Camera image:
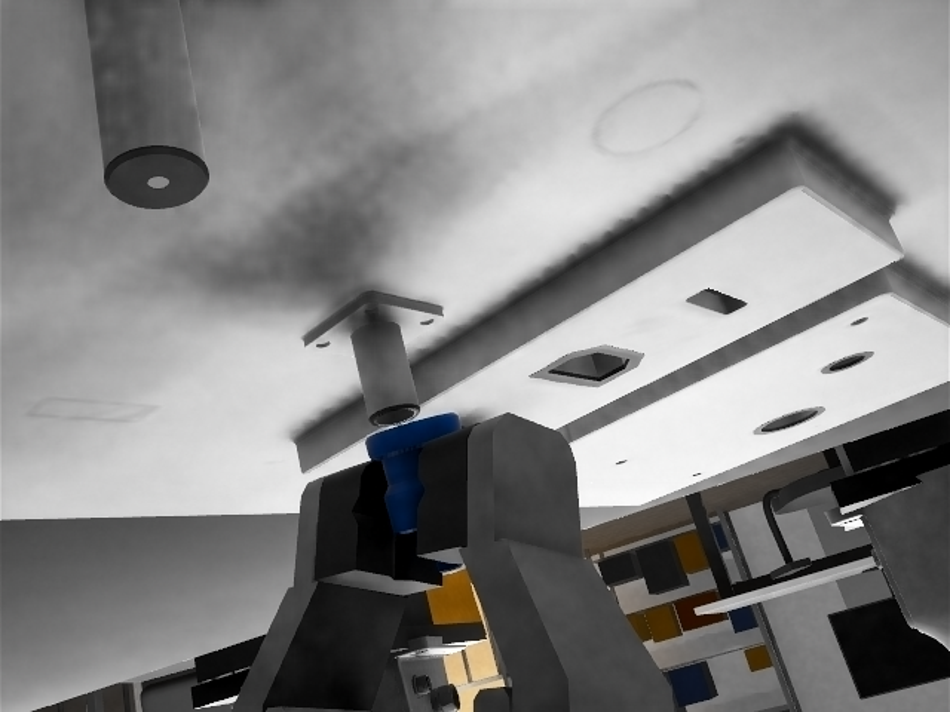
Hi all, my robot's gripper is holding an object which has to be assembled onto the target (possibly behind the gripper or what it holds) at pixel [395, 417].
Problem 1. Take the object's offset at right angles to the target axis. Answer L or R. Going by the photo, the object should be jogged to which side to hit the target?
L

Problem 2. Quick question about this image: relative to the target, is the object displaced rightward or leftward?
It's displaced rightward.

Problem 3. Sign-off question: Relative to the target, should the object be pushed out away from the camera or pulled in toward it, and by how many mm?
Out away from the camera, 7 mm

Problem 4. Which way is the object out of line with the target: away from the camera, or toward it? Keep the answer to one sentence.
It is out of line toward the camera.

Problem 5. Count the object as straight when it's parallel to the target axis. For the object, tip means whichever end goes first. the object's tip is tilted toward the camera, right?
yes

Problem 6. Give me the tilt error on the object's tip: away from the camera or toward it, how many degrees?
Toward the camera, 14°

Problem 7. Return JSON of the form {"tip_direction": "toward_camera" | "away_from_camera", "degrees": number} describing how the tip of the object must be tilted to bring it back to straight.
{"tip_direction": "away_from_camera", "degrees": 14}

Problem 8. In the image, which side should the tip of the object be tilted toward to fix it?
Right

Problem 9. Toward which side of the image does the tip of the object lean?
Left

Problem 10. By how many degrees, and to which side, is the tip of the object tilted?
2° to the left
